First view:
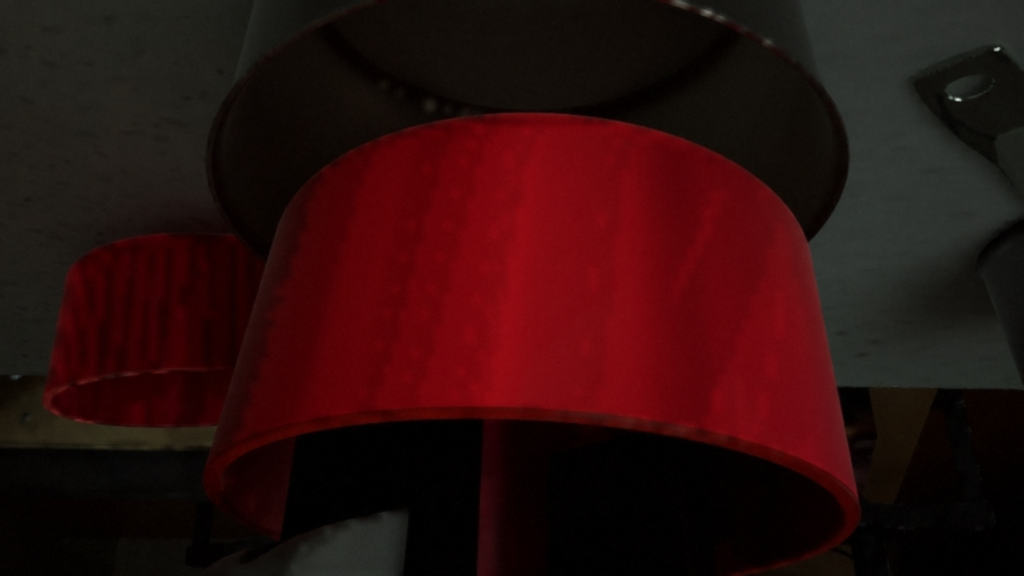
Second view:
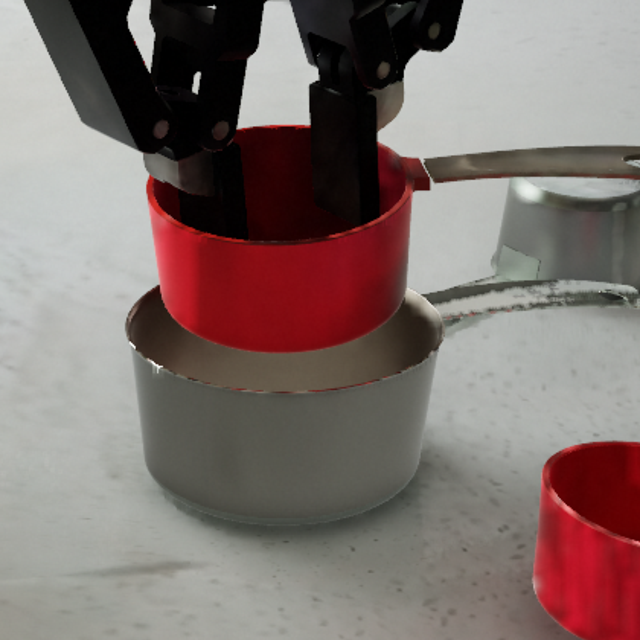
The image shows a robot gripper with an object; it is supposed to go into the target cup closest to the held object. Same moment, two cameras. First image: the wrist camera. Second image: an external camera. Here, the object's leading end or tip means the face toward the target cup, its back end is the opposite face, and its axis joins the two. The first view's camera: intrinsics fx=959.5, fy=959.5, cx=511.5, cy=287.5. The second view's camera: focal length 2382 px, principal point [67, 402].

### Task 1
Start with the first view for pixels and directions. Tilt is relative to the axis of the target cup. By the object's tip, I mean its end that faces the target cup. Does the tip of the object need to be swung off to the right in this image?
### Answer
No.
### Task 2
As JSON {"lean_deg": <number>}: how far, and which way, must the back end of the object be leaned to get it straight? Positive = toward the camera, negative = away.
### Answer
{"lean_deg": -2}
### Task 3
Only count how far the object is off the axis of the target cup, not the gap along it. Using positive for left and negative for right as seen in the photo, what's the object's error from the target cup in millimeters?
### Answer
-1.0 mm
